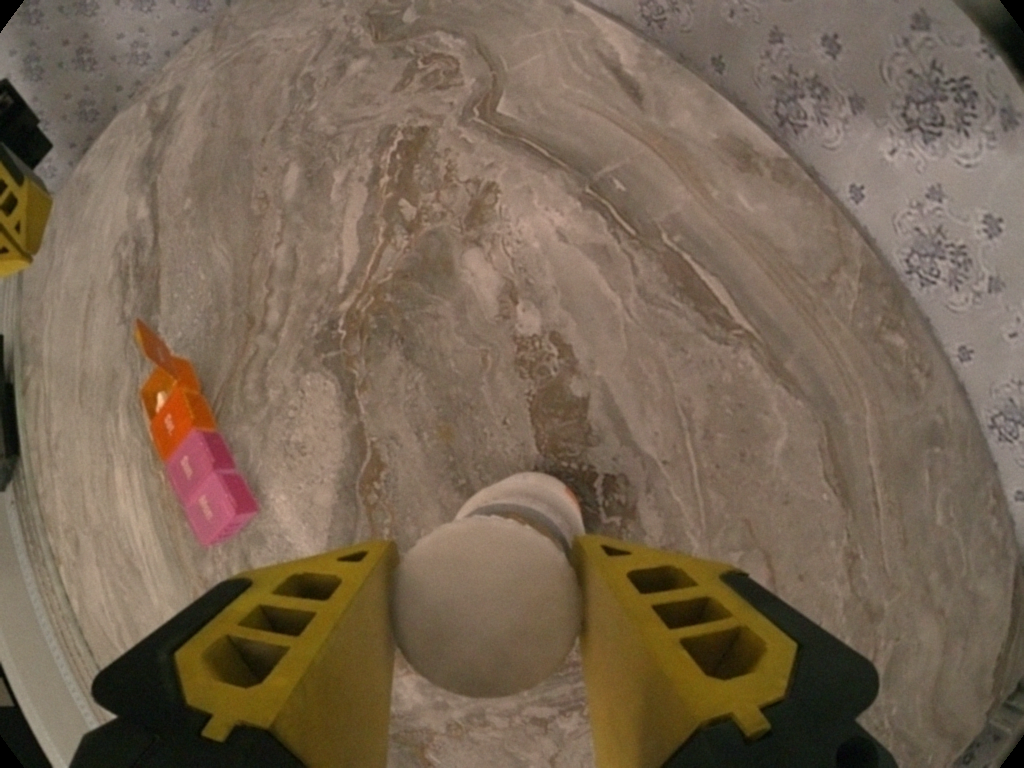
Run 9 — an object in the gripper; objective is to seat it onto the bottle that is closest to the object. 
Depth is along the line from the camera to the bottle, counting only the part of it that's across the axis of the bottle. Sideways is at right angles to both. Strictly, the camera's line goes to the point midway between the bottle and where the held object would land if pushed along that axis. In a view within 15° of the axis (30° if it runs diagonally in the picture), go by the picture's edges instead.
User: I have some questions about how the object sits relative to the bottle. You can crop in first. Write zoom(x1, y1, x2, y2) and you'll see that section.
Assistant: zoom(330, 370, 660, 700)
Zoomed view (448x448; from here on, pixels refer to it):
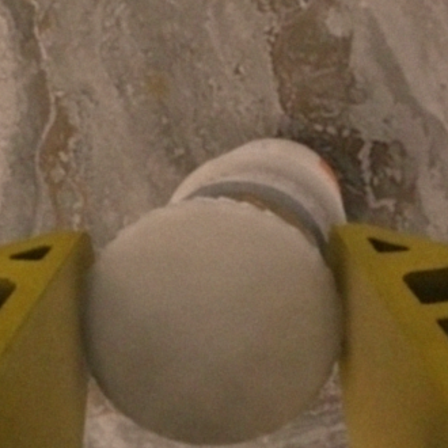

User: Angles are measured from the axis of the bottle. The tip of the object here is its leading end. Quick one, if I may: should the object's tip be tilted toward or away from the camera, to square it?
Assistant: Toward

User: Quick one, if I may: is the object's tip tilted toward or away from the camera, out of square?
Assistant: Away
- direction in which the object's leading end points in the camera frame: [-0.05, 0.30, 0.95]

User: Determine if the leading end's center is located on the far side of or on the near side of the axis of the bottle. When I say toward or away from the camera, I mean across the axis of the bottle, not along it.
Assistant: far side
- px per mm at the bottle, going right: 5.2
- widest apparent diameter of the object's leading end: 233 px
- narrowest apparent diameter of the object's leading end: 218 px
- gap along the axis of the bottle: 12.1 mm

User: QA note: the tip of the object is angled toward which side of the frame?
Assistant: Left

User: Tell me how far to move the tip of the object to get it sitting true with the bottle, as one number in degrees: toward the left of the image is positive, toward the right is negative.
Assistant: -5°
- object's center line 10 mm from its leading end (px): [210, 323]
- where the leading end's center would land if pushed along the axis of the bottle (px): [222, 290]
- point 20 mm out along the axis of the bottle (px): [222, 301]
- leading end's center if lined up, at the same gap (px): [230, 287]
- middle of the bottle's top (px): [240, 268]
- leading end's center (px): [211, 310]
